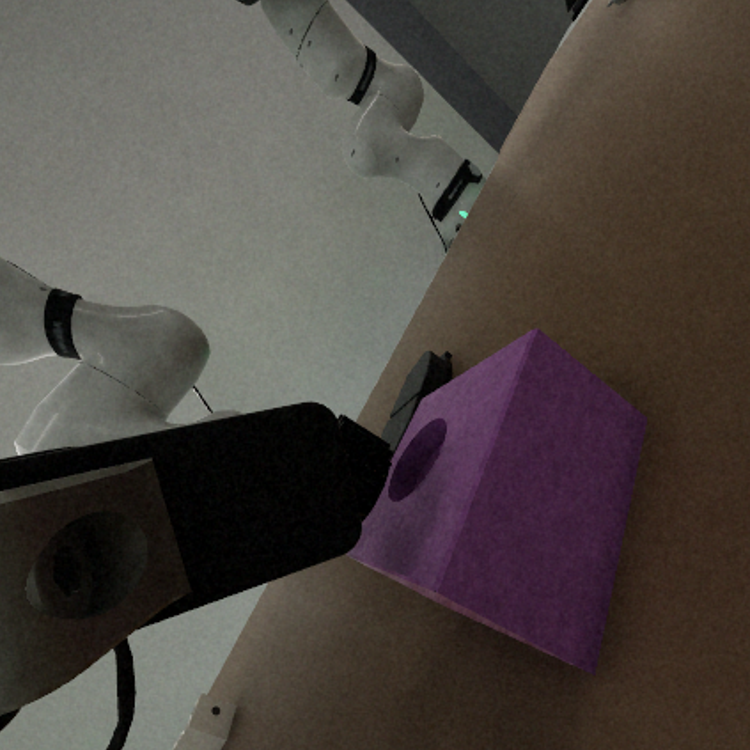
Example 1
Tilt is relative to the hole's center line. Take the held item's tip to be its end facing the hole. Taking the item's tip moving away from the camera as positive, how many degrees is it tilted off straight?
5°
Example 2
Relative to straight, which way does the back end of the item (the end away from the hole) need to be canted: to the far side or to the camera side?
Far side
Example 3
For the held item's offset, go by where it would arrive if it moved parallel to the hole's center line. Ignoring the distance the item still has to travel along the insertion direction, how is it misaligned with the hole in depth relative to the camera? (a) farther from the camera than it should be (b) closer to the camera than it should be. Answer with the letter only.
b
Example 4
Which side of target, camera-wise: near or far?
Near.
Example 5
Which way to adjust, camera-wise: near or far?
Far.
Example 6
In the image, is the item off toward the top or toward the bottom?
Bottom
